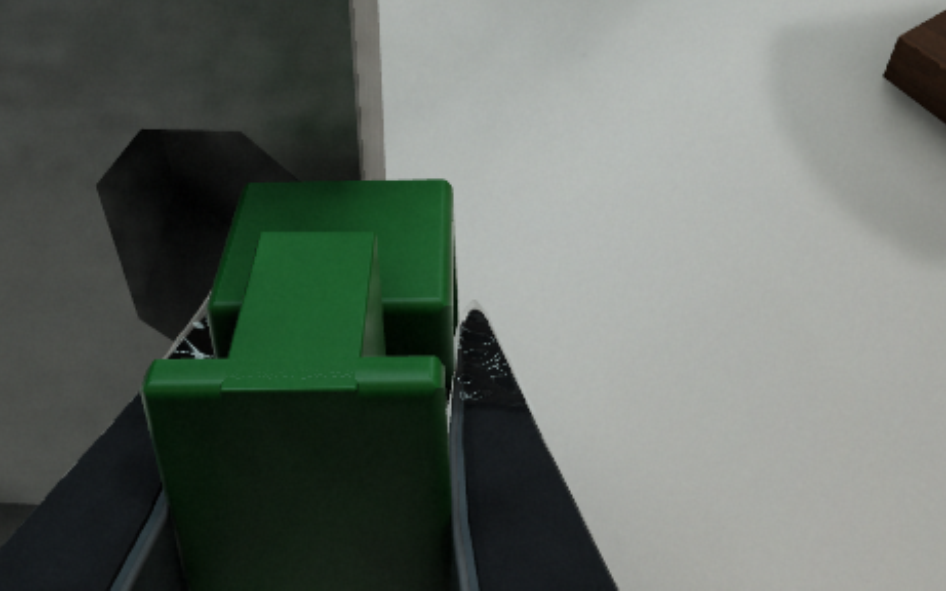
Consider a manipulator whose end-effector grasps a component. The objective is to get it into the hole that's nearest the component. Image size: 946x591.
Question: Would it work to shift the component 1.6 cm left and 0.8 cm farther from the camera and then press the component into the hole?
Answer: No. Swing the component's tail end 2° right and 13° farther from the camera, pivoting on its leading end. Then make that move, and guide it straight in.

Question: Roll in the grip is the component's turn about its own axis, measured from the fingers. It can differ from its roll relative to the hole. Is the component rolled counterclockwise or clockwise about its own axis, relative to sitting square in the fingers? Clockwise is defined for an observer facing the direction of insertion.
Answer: counterclockwise

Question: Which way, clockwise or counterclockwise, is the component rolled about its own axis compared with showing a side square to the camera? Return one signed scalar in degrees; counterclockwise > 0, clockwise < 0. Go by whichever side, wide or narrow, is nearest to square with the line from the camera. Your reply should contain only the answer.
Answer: +10
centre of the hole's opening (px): (218, 259)
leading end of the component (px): (357, 276)
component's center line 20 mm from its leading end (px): (336, 434)
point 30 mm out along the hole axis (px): (158, 535)
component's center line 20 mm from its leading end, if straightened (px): (339, 463)
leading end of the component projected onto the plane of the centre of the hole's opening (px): (361, 234)
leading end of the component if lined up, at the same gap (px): (210, 300)
